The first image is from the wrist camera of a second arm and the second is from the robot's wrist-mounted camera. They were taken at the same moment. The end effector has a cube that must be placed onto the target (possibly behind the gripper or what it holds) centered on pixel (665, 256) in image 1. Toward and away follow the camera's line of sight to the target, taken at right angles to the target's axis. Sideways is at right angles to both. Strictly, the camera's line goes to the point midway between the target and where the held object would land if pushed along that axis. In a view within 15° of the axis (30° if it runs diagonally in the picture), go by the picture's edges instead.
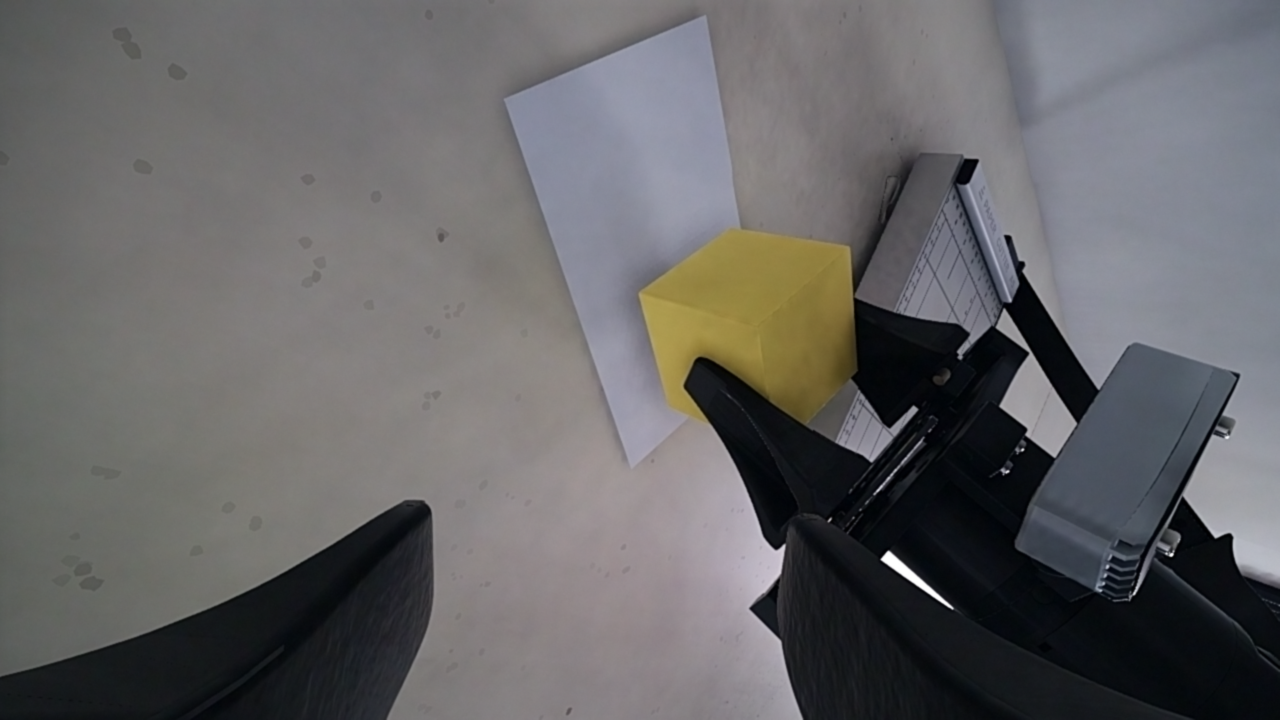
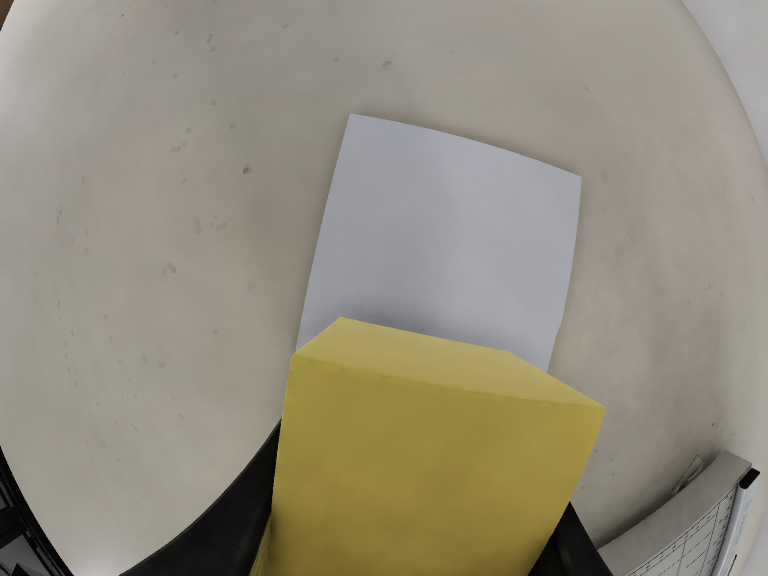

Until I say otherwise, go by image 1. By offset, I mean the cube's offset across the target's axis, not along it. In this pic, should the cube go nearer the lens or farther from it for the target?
Nearer
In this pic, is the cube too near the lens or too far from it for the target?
Too far
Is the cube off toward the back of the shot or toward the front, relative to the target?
Toward the back
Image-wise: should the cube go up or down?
Up
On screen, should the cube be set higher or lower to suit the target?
higher
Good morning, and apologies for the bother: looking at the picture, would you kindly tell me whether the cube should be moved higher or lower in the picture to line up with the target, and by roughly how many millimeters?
Higher, by 23 mm
